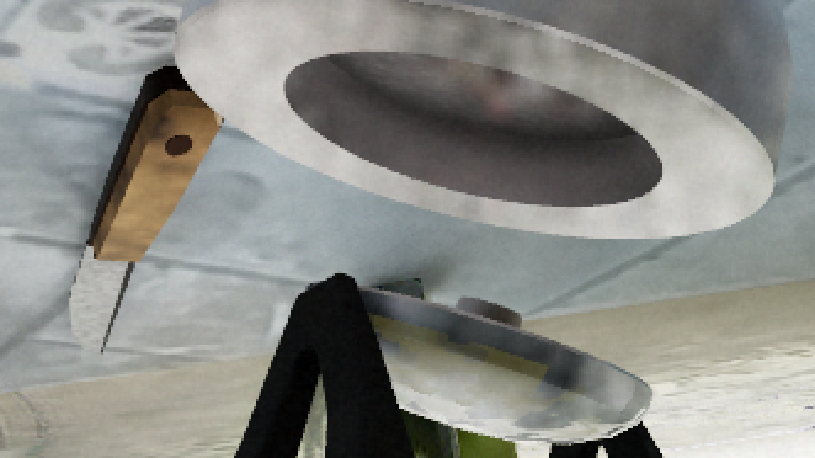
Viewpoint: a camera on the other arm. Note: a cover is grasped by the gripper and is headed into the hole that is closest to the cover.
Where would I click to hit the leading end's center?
(491, 306)

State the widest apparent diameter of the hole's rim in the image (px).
389

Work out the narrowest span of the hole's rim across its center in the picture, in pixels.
128

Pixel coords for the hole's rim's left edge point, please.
(284, 92)

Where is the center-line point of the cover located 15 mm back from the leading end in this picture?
(470, 374)

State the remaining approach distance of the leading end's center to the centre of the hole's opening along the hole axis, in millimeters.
30 mm

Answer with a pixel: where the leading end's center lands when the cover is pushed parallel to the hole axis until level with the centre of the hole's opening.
(520, 173)

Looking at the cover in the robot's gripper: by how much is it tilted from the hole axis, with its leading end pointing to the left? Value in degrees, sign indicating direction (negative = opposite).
-4.2

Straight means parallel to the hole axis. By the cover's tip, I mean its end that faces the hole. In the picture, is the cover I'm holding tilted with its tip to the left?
No

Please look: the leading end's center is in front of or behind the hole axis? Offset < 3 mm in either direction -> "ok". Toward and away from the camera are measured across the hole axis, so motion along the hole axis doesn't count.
Behind

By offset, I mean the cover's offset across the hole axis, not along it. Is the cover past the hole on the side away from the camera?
Yes

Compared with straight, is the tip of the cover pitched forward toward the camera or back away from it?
The tip is pitched forward toward the camera.

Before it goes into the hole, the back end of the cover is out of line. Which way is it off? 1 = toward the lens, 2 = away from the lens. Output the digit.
2
